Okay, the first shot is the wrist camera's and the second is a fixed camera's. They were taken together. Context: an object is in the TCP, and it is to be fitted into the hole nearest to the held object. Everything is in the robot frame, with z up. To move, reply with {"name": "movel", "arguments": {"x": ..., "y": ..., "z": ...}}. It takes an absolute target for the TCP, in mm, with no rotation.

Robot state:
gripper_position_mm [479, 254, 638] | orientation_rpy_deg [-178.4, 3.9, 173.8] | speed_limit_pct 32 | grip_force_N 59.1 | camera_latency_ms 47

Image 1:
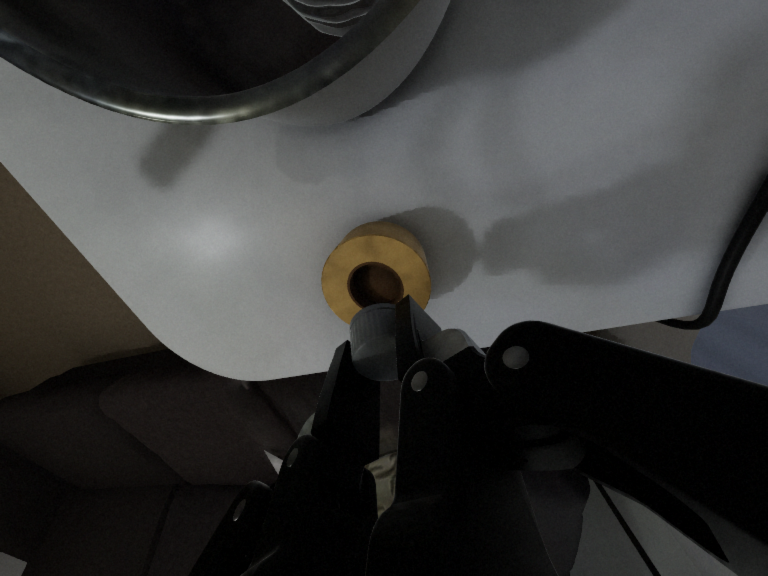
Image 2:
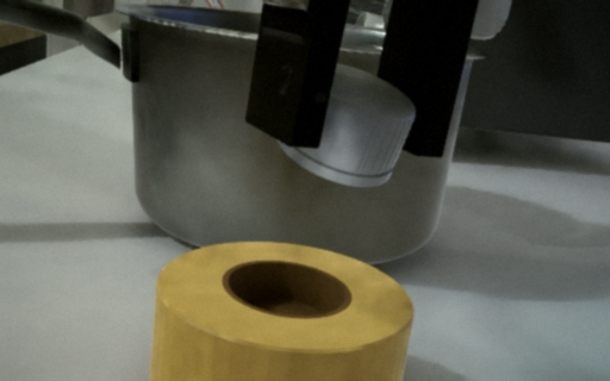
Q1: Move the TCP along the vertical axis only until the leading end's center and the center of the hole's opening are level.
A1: {"name": "movel", "arguments": {"x": 479, "y": 254, "z": 603}}
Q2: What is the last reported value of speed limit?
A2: 32%
